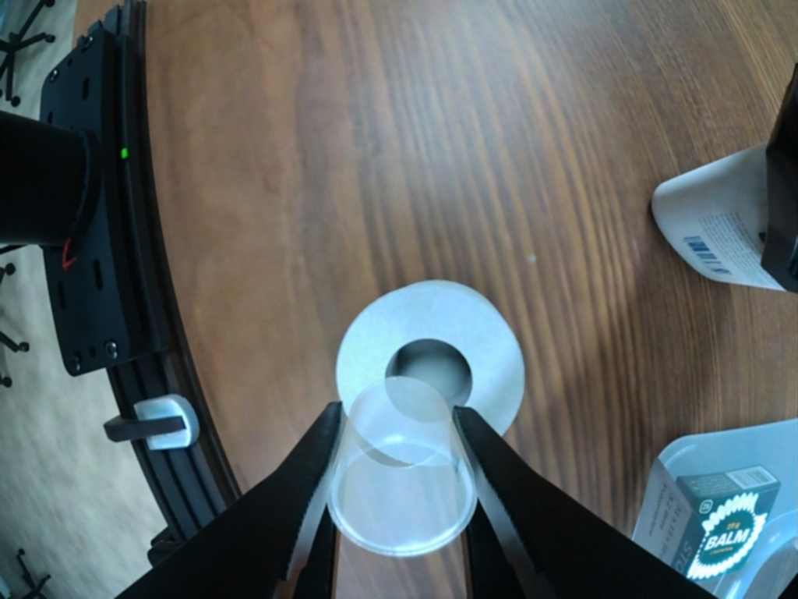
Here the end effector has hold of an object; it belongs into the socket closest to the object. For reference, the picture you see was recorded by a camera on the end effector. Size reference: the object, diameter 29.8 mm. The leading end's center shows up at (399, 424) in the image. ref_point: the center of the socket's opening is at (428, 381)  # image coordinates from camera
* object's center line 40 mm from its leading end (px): (402, 498)
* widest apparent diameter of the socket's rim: 88 px
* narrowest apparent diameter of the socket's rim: 84 px
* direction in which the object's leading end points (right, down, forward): [-0.01, -0.07, 1.00]
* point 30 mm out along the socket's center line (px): (418, 412)
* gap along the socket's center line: 25.5 mm
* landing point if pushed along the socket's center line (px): (411, 397)
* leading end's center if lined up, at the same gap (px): (420, 407)

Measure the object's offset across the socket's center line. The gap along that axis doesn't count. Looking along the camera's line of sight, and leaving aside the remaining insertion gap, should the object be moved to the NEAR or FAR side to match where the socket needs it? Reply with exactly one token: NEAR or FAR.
NEAR

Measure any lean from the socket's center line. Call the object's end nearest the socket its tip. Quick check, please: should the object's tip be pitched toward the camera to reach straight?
Yes

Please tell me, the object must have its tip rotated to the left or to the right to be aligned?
To the right.

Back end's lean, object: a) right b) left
a
